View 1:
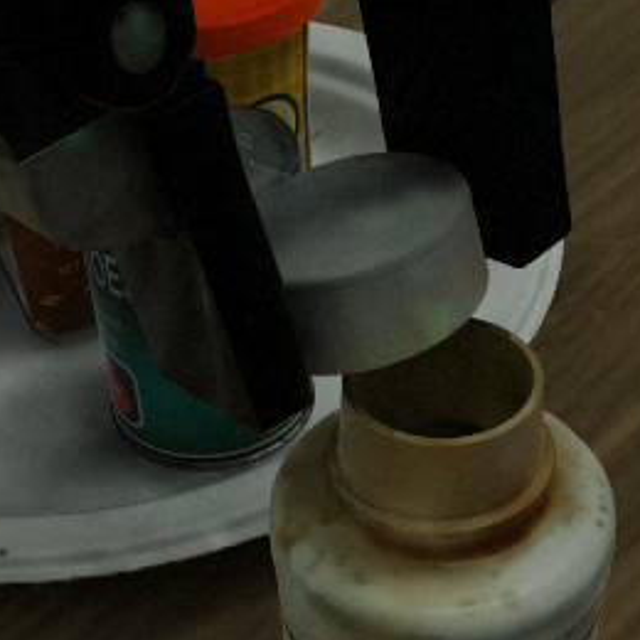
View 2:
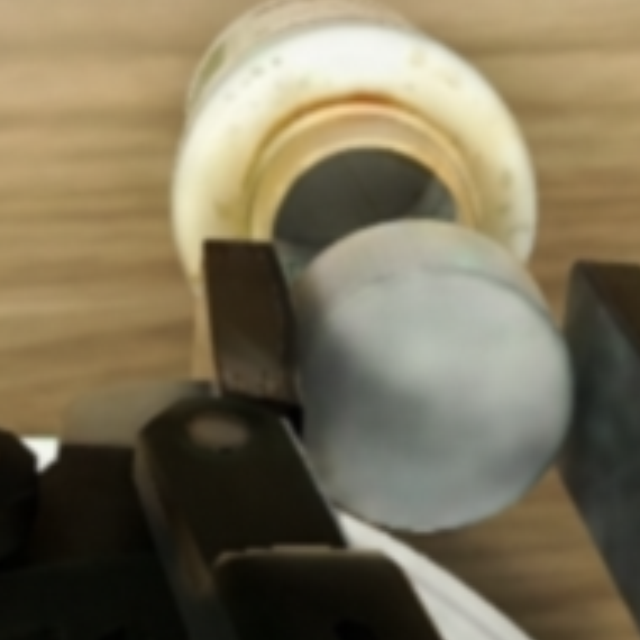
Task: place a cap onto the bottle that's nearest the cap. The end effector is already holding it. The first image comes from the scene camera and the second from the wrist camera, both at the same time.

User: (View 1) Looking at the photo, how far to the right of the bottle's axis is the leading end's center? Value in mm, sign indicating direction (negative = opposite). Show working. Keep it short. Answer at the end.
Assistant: Leading end at [362, 302], bottle at [441, 375]
Gap along the axis ≈ 7.5 mm
Pushed straight on, it lands at [363, 354]
Its miss has a component of 77.6 px left
Scale that way ≈ 8.92 px/mm
Offset = 77.6 / 8.92 = 8.7 mm
=> -8.7
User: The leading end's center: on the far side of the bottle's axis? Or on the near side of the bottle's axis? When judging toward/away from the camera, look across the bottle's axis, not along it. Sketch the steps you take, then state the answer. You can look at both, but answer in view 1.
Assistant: View 1: leading end at [362, 302], bottle at [441, 375]
View 2: leading end at [410, 350], bottle at [369, 244]
Let g be the gap along the axis, d the offset away from view 1's camera, and s the offset to the right in view 1
s ≈ -8.7 mm
In view 1 it looks 7.9 mm out along the axis: 0.75 g + 0.66 d + 0.03 s = 7.9
In view 2 it looks -0.2 mm across the axis (right is positive): -0.92 d - 0.38 s = -0.2
Solving: g = 7.5 mm, d = 3.8 mm
=> far side
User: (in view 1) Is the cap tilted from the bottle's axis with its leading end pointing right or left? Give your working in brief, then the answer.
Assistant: Leading end at [362, 302]
10 mm back along its center line: [343, 224]
If it were straight, that would be at [360, 226]
The difference has a component of 17.9 px left
At about 9.53 px/mm, that's 17.9 / 9.53 = 1.9 mm
Its rear end leans asin(1.9 / 10) = 11° that way, so its leading end points right
=> right
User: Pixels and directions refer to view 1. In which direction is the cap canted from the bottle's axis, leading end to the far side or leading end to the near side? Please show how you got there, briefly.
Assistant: If it were straight, the cap would be seen about 52° from end-on
It's seen about 57° from end-on
Its rear end leans 57 - 52 = 5° to the far side, so its leading end points to the near side
=> near side
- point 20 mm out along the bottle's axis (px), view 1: [446, 225]
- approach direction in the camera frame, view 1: [0.11, 0.70, 0.70]
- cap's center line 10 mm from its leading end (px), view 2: [429, 398]
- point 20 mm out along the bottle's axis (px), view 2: [387, 289]
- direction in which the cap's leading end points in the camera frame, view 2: [-0.04, -0.20, 0.98]
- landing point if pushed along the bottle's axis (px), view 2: [402, 330]
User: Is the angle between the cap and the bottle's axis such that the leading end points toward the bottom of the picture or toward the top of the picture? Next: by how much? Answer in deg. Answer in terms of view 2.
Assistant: 11° up
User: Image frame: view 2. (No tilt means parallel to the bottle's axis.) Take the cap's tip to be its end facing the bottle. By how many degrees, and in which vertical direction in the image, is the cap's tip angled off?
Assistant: 11° up
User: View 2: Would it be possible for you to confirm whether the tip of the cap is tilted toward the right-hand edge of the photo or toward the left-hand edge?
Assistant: It is tilted toward the left-hand edge.
